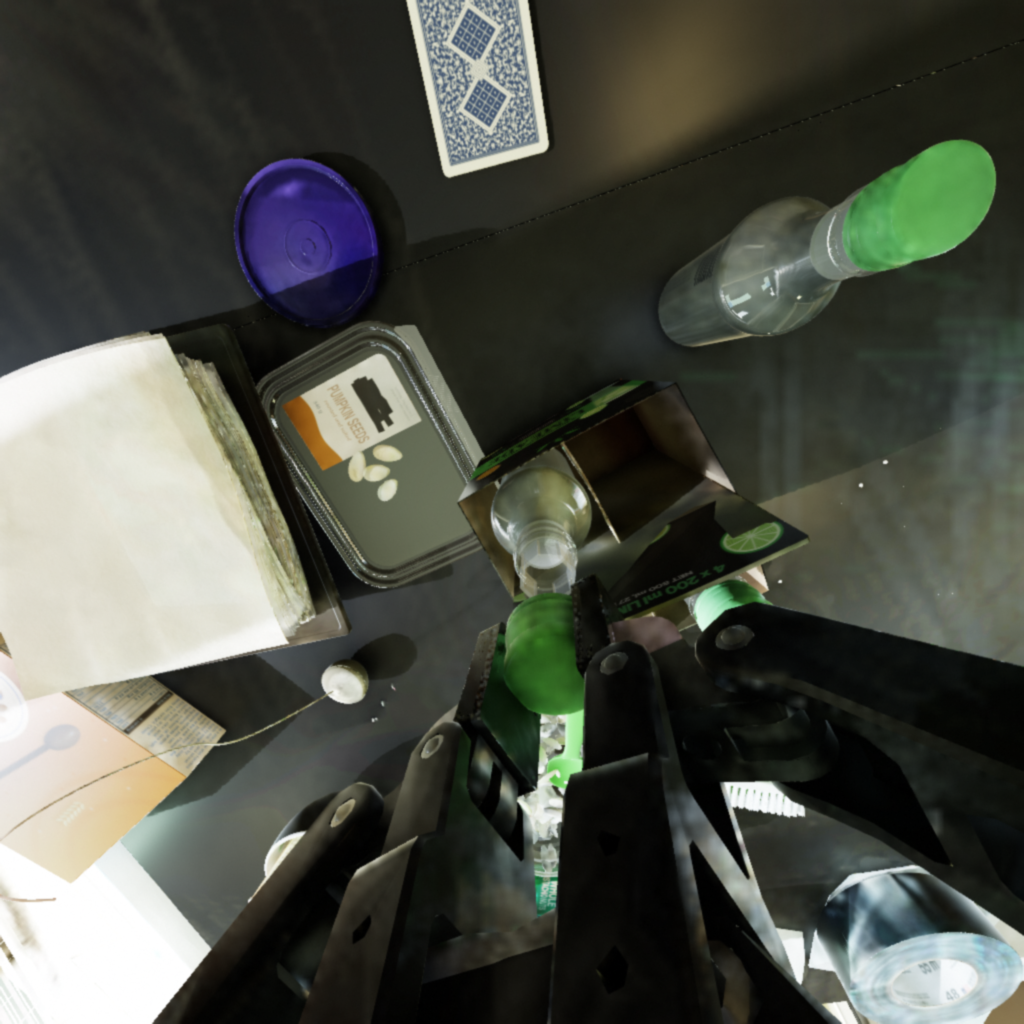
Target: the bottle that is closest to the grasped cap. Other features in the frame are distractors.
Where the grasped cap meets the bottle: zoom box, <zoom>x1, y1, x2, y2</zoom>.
<zoom>430, 480, 660, 710</zoom>
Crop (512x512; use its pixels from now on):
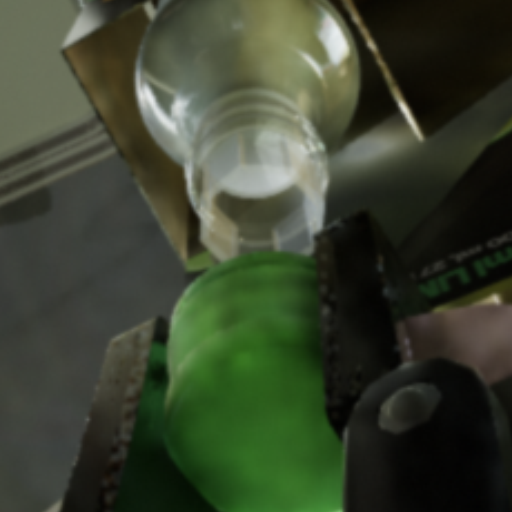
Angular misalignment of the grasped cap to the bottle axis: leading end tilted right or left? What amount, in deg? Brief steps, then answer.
Leading end at [270, 335]
10 mm back along its center line: [277, 392]
If it were straight, that would be at [276, 387]
The difference has a component of 0.6 px right
At about 8.84 px/mm, that's 0.6 / 8.84 = 0.1 mm
Its tail end leans asin(0.1 / 10) = 1° that way, so its leading end points left
Answer: Left, 1°
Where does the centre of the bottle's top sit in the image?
[261, 221]
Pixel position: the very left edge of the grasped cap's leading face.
[170, 344]
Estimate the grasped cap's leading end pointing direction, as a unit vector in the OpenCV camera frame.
[0.02, -0.38, 0.92]
